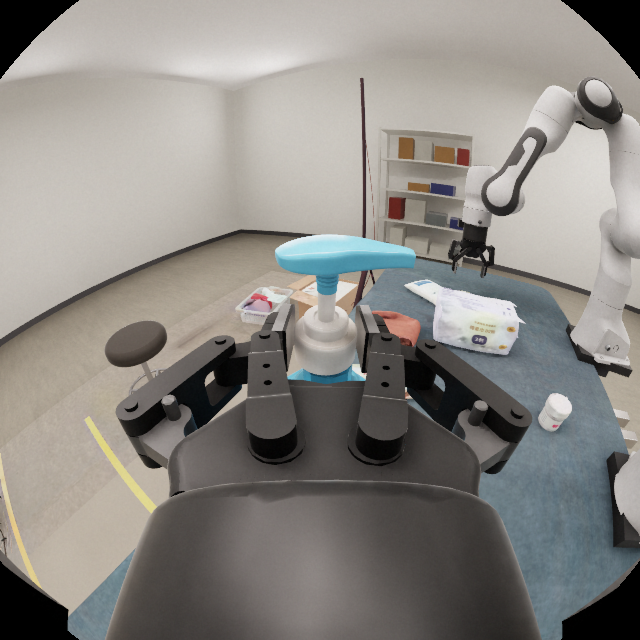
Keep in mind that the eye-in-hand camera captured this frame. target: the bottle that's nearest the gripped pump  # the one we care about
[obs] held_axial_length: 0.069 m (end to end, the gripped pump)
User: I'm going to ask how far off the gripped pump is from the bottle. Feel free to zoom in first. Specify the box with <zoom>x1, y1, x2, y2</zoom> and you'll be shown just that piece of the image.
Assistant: <zoom>160, 180, 430, 450</zoom>
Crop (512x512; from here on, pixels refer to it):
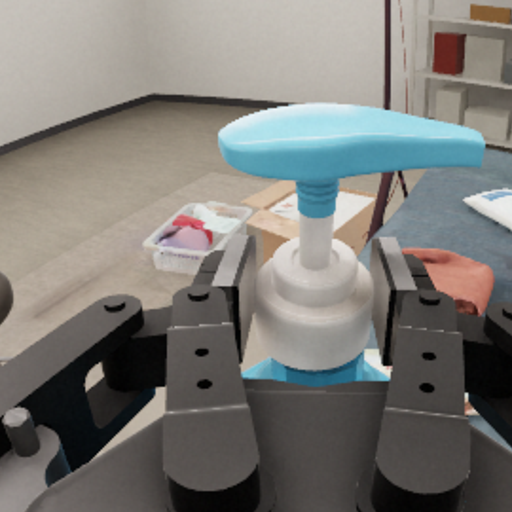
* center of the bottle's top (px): (318, 345)
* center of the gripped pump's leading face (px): (312, 327)
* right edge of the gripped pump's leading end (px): (369, 328)
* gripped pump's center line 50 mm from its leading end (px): (317, 185)
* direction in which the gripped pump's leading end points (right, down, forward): [-0.01, 0.79, 0.61]
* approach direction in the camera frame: [0.01, 0.87, 0.49]
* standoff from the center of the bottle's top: 6.9 mm
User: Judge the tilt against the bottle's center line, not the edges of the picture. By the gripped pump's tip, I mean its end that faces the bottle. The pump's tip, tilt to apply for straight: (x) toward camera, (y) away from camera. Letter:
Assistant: x
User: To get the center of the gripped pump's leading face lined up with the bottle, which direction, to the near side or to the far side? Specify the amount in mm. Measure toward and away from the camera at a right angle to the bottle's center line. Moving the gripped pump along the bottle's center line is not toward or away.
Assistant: near side, 0.6 mm
